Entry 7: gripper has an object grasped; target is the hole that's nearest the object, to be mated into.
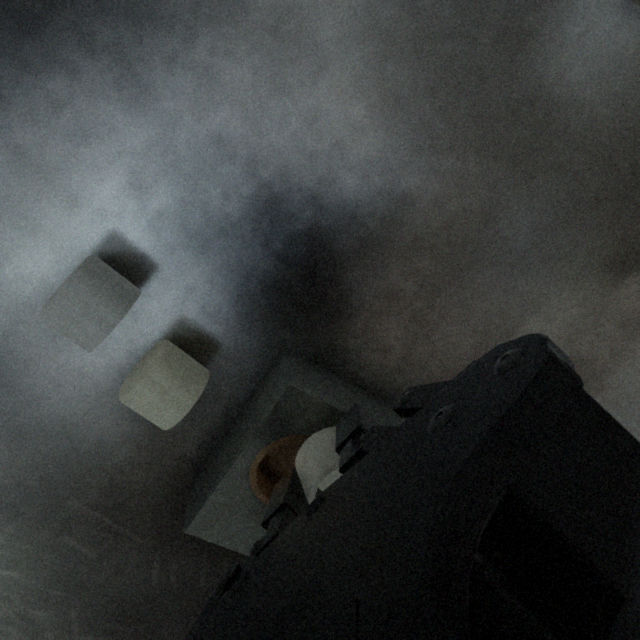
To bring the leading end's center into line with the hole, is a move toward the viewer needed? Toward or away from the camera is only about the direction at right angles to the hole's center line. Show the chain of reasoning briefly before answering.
Leading end at (330,455), hole at (297,474)
Gap along the axis ≈ 3.2 mm
Pushed straight in, it lands at (328,447)
Its miss has a component of 19.2 px toward the viewer
Scale that way ≈ 3.07 px/mm
Offset = 19.2 / 3.07 = 6.3 mm
=> no

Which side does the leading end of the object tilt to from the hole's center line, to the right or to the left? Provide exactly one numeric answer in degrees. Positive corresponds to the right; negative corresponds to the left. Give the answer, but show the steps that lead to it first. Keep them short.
Leading end at (330,455)
10 mm back along its center line: (342,481)
If it were straight, that would be at (336,482)
The difference has a component of 5.8 px to the right
At about 4.26 px/mm, that's 5.8 / 4.26 = 1.4 mm
Its back end leans asin(1.4 / 10) = 8° that way, so its leading end points to the left
=> -8

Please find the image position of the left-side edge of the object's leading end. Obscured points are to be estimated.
(294,466)

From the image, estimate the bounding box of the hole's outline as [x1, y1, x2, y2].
[256, 440, 337, 505]

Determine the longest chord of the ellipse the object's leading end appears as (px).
74 px

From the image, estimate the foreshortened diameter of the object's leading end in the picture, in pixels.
58 px

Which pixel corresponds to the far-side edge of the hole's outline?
(303,505)

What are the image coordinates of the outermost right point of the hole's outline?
(337,465)

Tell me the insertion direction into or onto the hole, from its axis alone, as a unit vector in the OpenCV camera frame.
[-0.14, -0.39, 0.91]

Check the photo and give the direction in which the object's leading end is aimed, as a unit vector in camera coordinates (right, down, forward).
[-0.27, -0.36, 0.89]

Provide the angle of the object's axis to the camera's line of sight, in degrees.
41°
